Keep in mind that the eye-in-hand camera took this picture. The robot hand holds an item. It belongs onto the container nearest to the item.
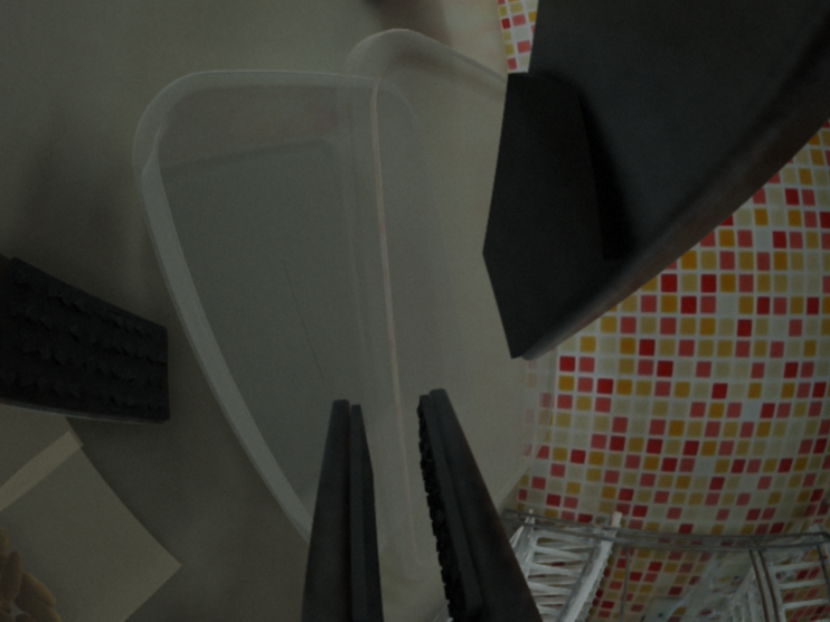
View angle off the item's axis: 63.5°
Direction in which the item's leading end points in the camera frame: [-0.75, -0.12, 0.65]

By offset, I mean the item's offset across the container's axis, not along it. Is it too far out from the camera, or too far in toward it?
Too far out from the camera, 22.3 mm.

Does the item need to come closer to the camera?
Yes.
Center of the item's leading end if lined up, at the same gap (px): [468, 333]

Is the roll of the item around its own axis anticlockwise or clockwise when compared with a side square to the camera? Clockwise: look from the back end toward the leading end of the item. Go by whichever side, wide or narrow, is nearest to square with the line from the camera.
Anticlockwise
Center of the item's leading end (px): [494, 327]

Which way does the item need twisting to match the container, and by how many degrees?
Counterclockwise, 9.5°

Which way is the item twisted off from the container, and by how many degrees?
Clockwise, 9.5°

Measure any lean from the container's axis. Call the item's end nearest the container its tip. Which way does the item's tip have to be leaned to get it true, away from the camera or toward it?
Toward

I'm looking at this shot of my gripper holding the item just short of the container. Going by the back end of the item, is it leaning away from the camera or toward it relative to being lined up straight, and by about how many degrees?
Toward the camera, 7.1°
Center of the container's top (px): [377, 327]

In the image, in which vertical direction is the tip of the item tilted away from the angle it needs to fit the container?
Up
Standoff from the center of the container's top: 32.5 mm
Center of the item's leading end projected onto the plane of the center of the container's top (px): [413, 323]
